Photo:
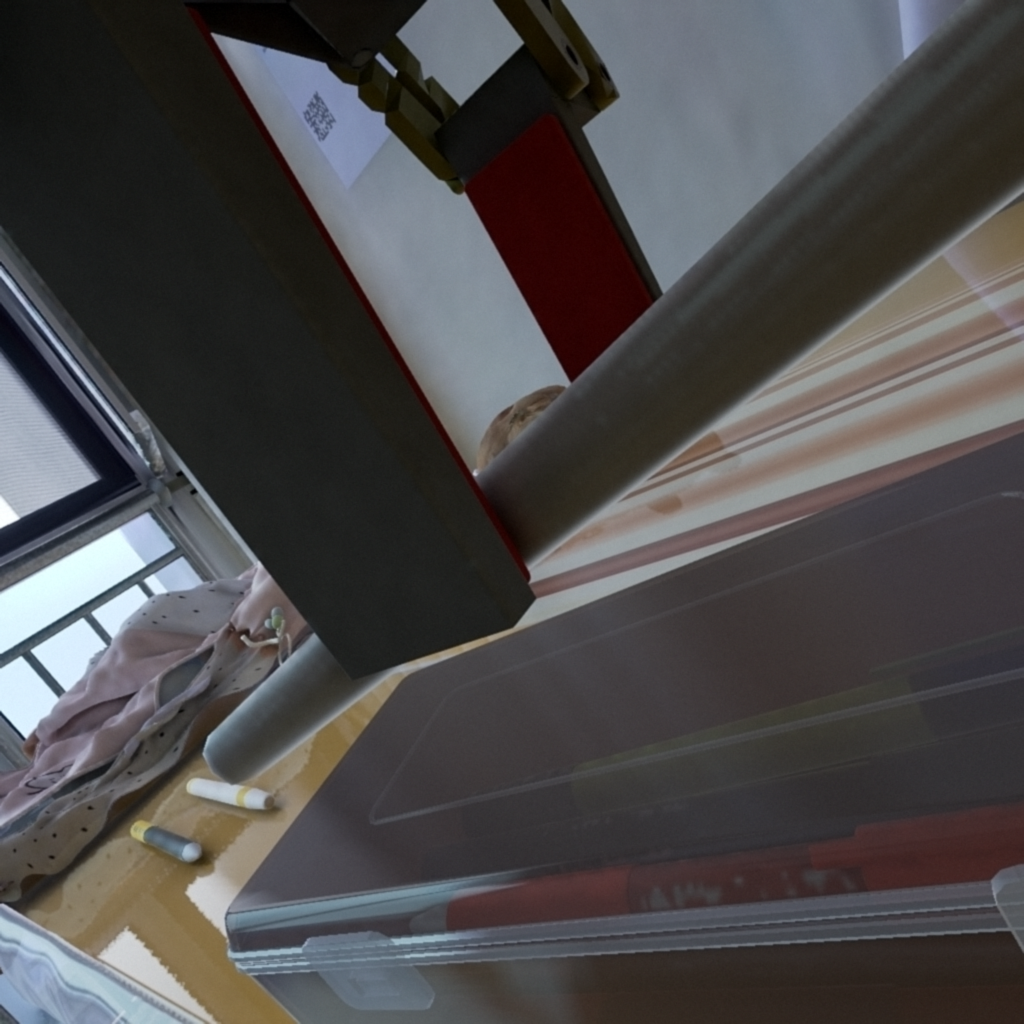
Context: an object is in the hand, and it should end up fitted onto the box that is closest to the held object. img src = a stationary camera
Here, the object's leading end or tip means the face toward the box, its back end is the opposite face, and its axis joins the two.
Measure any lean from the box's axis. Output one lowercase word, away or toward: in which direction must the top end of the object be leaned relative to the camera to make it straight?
toward

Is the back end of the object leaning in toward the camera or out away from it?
away

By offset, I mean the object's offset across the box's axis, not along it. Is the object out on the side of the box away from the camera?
No

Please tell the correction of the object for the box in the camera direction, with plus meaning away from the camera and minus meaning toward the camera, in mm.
+7.0 mm

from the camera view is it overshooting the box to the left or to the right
to the right

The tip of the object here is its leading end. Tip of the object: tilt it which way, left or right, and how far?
9° to the left

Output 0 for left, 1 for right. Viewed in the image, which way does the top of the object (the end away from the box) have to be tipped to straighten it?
1

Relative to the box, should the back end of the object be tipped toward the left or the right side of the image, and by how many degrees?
Toward the right side, 9 degrees
